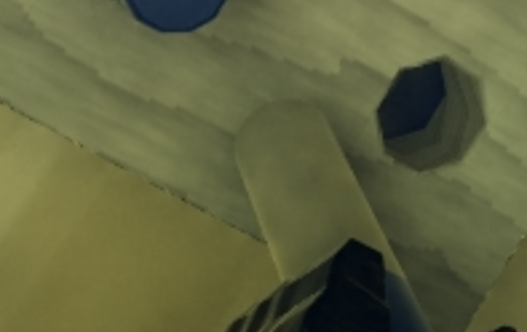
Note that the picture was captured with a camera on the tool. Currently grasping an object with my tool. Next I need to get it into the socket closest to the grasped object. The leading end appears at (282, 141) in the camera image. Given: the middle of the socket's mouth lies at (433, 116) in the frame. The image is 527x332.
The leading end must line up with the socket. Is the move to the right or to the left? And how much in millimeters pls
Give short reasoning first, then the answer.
Leading end at (282, 141), socket at (433, 116)
Gap along the axis ≈ 2.9 mm
Pushed straight in, it lands at (274, 132)
Its miss has a component of 159.4 px to the left
Scale that way ≈ 10.44 px/mm
Offset = 159.4 / 10.44 = 15.3 mm
Final answer: 15.3 mm right
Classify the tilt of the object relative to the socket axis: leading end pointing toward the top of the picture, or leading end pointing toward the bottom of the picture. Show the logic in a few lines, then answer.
Leading end at (282, 141)
10 mm back along its center line: (307, 199)
If it were straight, that would be at (311, 174)
The difference has a component of 25.4 px toward the bottom of the picture
At about 11.47 px/mm, that's 25.4 / 11.47 = 2.2 mm
Its rear end leans asin(2.2 / 10) = 13° that way, so its leading end points toward the top of the picture
Final answer: Up
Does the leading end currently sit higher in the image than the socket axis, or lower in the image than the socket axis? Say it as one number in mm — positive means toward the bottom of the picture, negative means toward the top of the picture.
+0.3
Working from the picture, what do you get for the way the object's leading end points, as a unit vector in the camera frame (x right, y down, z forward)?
[-0.23, -0.42, 0.88]
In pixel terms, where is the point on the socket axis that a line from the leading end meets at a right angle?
(443, 125)
